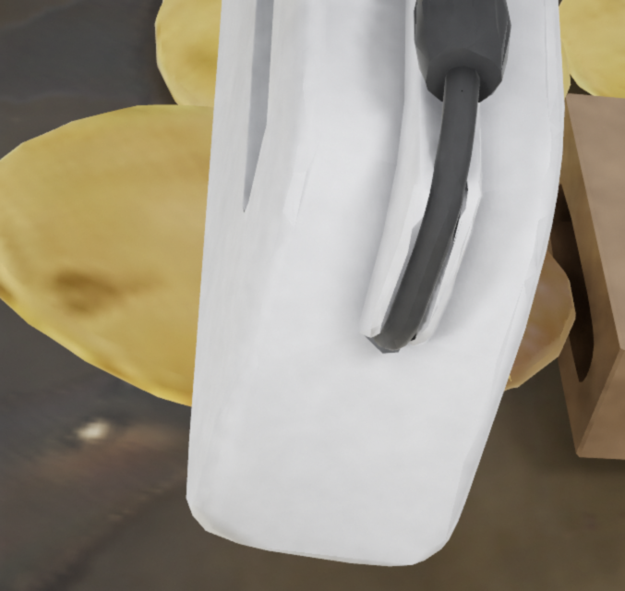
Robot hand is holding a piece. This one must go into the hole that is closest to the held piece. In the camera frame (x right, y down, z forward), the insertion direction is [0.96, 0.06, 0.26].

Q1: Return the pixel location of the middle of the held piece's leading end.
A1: (570, 304)
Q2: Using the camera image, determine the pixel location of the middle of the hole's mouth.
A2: (570, 278)
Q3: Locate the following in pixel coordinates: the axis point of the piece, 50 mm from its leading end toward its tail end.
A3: (306, 264)
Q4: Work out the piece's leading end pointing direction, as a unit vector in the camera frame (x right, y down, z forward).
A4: [0.93, 0.14, 0.33]
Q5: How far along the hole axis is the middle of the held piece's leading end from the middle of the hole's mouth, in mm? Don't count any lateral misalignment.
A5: 1 mm
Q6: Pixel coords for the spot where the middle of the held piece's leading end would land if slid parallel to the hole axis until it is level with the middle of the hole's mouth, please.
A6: (577, 305)
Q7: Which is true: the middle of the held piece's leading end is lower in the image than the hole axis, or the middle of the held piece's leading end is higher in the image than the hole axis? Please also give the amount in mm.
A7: lower, 5 mm
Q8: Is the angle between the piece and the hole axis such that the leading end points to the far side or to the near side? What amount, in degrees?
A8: far side, 4°
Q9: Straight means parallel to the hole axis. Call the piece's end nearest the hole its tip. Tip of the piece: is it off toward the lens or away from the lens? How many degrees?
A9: Away from the lens, 4°
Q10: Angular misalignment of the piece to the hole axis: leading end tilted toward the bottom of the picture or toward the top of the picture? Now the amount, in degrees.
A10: down, 4°
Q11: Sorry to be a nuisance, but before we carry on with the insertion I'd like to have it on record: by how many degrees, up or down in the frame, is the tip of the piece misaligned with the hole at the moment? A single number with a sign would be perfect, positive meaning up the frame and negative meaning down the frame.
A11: -4°
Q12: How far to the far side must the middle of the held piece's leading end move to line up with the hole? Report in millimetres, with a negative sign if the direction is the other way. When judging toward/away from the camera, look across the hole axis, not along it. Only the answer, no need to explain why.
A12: 5
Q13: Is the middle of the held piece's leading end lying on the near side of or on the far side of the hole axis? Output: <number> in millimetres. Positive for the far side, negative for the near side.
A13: -5
